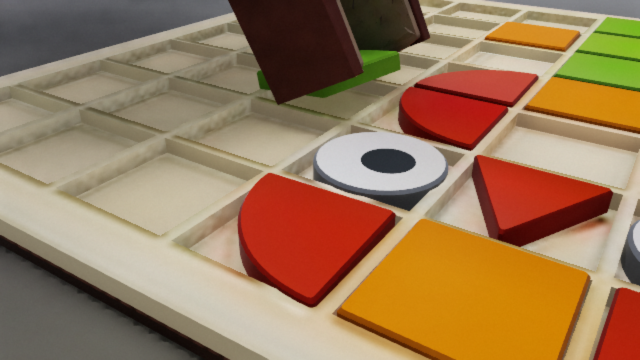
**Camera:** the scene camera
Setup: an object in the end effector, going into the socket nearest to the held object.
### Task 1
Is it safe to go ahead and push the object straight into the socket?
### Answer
No. Swing the object's top 9° right and 6° towards the camera, pivoting on its leading end. Turn it 16° counterclockwise, as seen from its top. Then slide it straight in.
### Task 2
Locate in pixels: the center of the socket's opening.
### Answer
(328, 91)
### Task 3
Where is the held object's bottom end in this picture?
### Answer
(329, 79)
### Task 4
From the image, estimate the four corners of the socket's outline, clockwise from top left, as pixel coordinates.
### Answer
(256, 96), (314, 69), (398, 87), (347, 119)
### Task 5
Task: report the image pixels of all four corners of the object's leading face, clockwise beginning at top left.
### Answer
(258, 88), (332, 64), (401, 69), (324, 98)
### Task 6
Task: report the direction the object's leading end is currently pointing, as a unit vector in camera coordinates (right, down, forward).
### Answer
[0.15, 0.91, 0.38]
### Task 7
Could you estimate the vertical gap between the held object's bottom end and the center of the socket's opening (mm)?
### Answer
3.5
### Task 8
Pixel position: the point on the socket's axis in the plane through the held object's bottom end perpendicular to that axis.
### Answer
(329, 78)
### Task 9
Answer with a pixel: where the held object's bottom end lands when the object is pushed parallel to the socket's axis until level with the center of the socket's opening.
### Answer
(328, 92)
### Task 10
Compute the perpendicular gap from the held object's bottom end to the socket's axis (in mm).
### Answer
0.4
